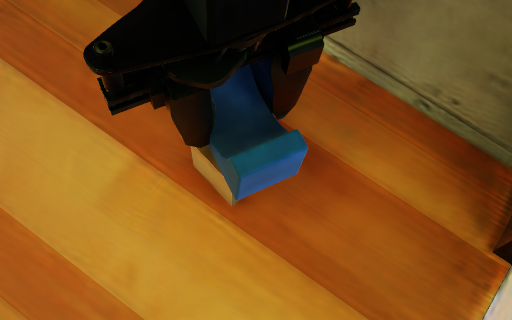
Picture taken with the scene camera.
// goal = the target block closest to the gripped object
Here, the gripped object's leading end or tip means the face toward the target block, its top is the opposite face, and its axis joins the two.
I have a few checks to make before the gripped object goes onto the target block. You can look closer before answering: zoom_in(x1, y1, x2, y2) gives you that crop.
zoom_in(160, 10, 350, 200)
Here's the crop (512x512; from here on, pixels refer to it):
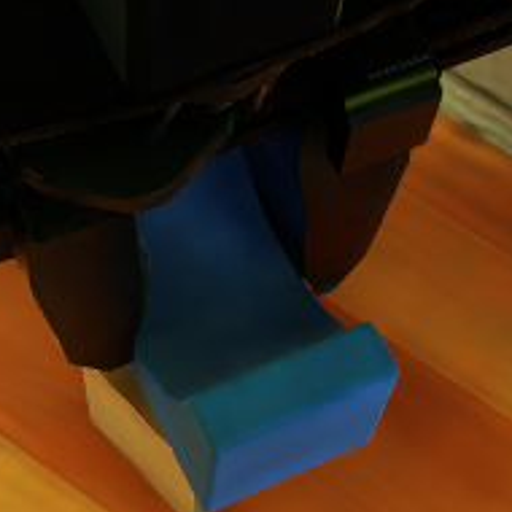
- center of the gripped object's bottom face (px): [206, 321]
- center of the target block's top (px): [200, 359]
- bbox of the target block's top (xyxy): [75, 249, 323, 477]
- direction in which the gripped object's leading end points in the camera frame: [-0.10, 0.37, 0.92]
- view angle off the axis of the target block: 23.9°
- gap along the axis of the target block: 9.2 mm
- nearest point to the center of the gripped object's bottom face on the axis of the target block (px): [200, 336]
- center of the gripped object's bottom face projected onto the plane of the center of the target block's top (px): [205, 345]

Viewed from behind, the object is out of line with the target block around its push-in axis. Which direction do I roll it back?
Counterclockwise

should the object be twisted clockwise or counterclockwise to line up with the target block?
counterclockwise

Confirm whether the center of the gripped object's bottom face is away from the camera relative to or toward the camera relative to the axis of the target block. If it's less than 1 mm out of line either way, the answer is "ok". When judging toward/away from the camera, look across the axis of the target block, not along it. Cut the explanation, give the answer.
away

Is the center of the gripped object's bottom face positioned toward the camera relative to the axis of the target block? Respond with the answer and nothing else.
no

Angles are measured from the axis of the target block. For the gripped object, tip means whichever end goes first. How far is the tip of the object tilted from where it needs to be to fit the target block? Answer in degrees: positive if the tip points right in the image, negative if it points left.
-3.3°
